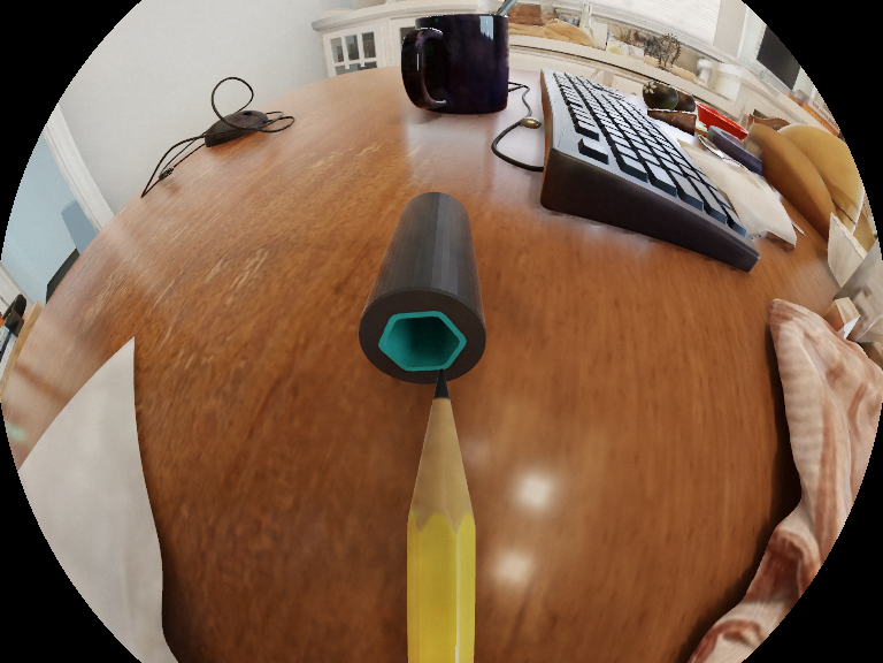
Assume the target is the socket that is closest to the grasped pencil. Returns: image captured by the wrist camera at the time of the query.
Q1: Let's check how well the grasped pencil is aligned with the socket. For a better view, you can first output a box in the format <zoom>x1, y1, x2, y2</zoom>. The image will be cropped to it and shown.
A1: <zoom>240, 220, 650, 630</zoom>
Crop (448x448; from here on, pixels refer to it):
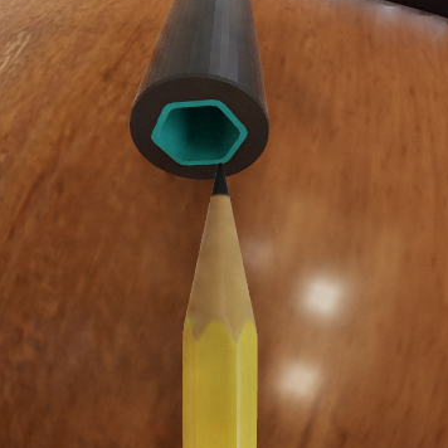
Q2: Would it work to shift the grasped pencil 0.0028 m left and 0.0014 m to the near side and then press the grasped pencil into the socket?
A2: No. Tilt the grasped pencil's back end 2° left and 20° to the near side, pivoting on its leading end. Then make that move, and slide it straight in.
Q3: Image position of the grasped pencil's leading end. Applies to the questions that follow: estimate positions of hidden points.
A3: (220, 162)
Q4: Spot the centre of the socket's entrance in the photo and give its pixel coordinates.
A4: (198, 135)
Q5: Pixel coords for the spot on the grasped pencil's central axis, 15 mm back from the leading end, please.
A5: (219, 291)
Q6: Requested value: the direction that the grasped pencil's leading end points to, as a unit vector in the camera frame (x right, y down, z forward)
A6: [0.00, -0.88, 0.48]
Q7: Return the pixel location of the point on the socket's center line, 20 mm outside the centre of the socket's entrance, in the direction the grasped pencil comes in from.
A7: (183, 297)
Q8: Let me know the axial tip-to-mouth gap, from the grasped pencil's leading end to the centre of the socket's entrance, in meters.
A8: 0.0029
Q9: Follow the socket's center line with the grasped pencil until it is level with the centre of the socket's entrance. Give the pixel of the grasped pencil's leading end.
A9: (220, 145)
